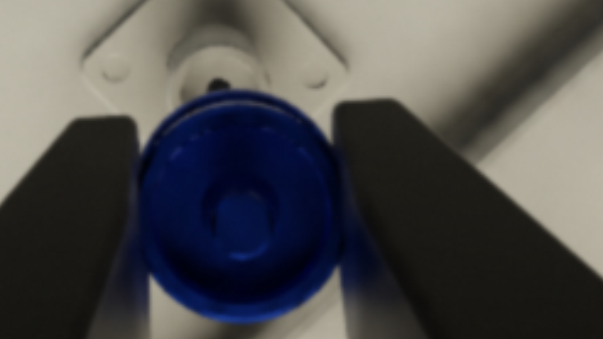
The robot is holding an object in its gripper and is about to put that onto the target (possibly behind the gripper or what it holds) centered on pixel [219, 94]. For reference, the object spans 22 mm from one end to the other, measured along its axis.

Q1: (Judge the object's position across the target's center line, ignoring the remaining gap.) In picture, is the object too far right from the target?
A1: Yes
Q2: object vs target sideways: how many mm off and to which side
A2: 0.9 mm, right
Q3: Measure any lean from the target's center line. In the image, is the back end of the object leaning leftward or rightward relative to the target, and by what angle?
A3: Leftward, 2°
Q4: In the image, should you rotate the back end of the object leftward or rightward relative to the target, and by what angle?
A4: Rightward, 2°
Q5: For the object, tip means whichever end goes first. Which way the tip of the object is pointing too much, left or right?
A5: It points too much to the right.
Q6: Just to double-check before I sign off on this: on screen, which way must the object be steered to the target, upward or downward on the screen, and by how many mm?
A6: Upward, 5.0 mm
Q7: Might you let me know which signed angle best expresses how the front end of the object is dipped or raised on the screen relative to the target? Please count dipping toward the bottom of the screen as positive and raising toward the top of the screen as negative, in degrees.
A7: +6°
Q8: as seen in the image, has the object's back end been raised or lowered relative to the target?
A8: it's been raised.
